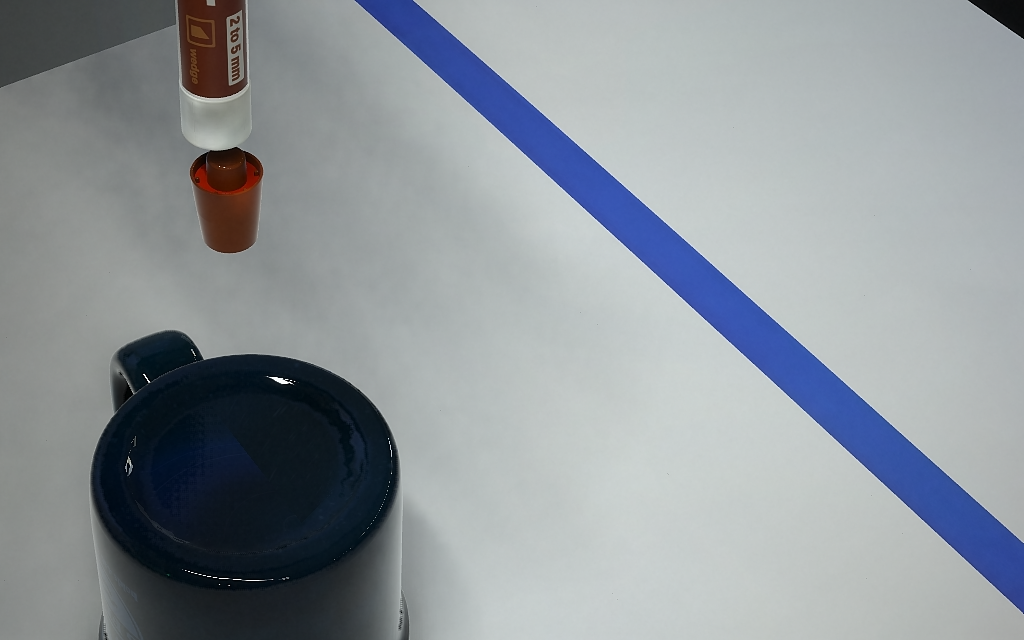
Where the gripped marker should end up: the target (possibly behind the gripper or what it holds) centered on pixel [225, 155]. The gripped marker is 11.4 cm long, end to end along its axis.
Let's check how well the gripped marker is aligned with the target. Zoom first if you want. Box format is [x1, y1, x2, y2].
[110, 0, 340, 230]
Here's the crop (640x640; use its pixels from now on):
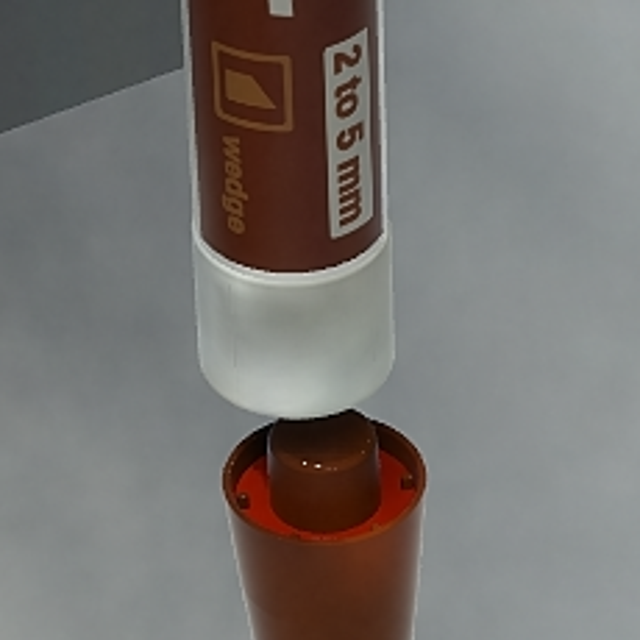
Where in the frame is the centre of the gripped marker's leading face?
[297, 358]
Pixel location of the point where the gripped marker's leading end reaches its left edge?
[199, 361]
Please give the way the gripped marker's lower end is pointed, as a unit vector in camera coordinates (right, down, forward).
[-0.08, 0.70, 0.71]
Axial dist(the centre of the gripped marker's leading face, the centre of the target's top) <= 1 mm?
No
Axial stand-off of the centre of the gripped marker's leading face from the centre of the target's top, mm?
6.8 mm
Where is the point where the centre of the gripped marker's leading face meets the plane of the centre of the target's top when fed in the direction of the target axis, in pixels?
[300, 414]
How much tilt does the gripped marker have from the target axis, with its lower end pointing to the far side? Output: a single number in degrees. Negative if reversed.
1
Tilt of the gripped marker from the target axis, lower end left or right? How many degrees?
Left, 1°
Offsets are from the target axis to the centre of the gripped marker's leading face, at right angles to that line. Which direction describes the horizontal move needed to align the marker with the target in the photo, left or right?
Right
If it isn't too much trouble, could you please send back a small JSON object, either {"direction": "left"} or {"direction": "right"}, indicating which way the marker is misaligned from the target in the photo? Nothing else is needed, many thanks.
{"direction": "left"}
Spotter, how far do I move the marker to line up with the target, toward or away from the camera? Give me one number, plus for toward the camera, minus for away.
+2.8 mm
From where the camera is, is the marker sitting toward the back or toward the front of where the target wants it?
back
